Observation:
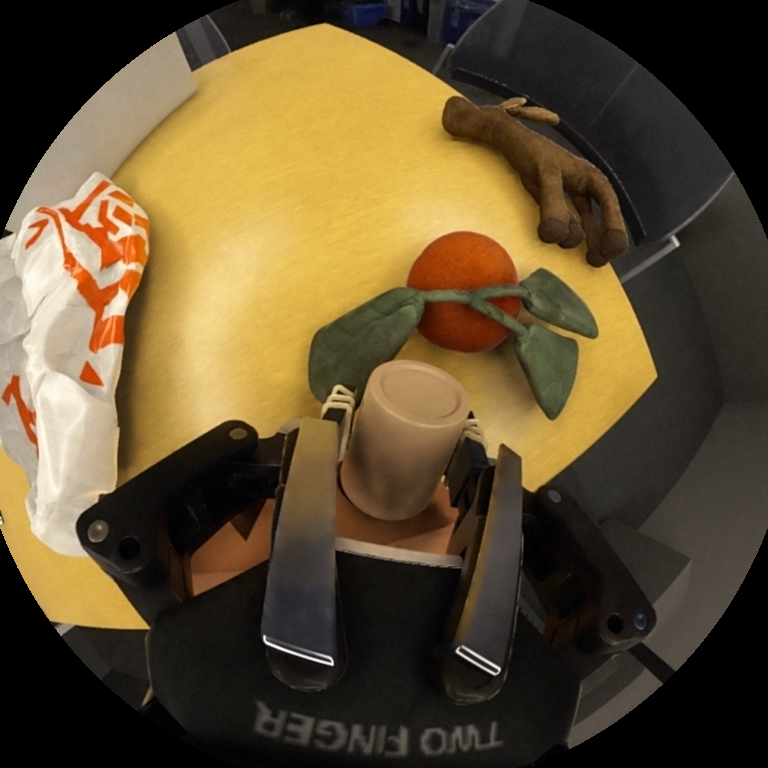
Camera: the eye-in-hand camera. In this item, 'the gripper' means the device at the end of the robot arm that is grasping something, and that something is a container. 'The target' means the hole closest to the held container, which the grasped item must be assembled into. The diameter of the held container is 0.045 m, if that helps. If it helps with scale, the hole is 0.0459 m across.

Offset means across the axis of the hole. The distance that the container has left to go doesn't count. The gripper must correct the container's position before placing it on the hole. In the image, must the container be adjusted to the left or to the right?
To the left

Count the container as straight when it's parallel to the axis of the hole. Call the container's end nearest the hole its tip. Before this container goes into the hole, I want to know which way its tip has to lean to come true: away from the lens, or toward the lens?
Toward the lens

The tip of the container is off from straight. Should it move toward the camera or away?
toward

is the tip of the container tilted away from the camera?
yes

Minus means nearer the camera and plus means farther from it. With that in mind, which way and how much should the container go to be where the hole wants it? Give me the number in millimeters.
+5 mm

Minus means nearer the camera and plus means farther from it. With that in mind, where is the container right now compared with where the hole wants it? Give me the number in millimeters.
-5 mm
